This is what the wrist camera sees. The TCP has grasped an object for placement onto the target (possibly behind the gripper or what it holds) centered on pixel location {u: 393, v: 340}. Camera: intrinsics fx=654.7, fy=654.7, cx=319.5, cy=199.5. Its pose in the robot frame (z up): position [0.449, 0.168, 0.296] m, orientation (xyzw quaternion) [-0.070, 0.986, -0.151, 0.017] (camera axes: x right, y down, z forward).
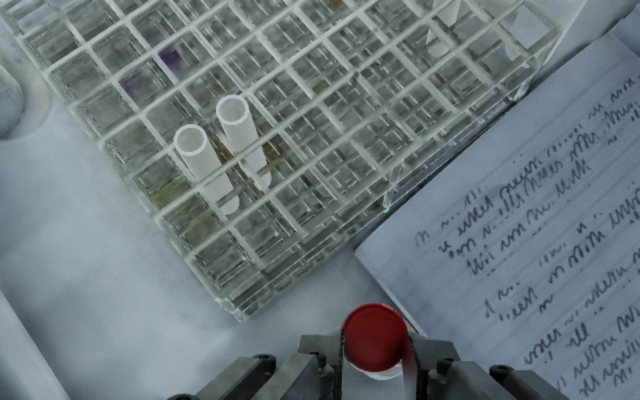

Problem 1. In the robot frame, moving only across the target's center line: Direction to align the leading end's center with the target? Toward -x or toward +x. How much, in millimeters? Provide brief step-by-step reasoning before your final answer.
Move to the right ≈ 7.7 mm, along [-0.99, -0.14, 0.00]
Move toward the bottom of the picture ≈ -0.7 mm, along [-0.14, 0.99, 0.00]
x: 7.7 × -0.99 + -0.7 × -0.14 = -7.5 mm
Answer: 7.5 mm -x
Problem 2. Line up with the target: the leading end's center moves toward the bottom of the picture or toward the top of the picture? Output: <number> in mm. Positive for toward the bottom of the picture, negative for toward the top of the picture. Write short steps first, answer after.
Leading end at (372,340), target at (393,340)
Gap along the axis ≈ 7.2 mm
Pushed straight on, it lands at (371,342)
Its miss has a component of 2.1 px toward the bottom of the picture
Scale that way ≈ 2.83 px/mm
Offset = 2.1 / 2.83 = 0.7 mm
Answer: -0.7
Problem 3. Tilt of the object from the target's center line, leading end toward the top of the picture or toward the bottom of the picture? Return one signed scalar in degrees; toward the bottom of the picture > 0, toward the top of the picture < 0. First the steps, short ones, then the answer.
Leading end at (372,340)
10 mm back along its center line: (373,337)
If it were straight, that would be at (374,337)
The difference has a component of 0.1 px toward the top of the picture
At about 3.04 px/mm, that's 0.1 / 3.04 = 0.0 mm
Its back end leans asin(0.0 / 10) = 0° that way
Answer: 0
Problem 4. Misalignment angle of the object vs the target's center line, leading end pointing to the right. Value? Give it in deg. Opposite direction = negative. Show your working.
Leading end at (372,340)
10 mm back along its center line: (373,337)
If it were straight, that would be at (374,337)
The difference has a component of 1.1 px to the left
At about 2.99 px/mm, that's 1.1 / 2.99 = 0.4 mm
Its back end leans asin(0.4 / 10) = 2° that way, so its leading end points to the right
Answer: +2
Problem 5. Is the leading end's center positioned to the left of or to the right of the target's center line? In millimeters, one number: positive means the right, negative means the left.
-7.7
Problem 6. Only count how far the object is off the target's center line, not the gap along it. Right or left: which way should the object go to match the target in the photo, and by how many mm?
Right, 7.7 mm
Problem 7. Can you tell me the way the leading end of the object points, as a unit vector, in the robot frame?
[-0.04, 0.00, -1.00]
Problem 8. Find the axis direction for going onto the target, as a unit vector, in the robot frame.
[0.00, 0.00, -1.00]
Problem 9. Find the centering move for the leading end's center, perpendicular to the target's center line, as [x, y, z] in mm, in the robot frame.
[-7.5, -1.8, 0.0]
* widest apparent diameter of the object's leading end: 67 px
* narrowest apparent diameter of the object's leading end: 65 px
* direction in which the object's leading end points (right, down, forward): [0.05, 0.30, 0.95]
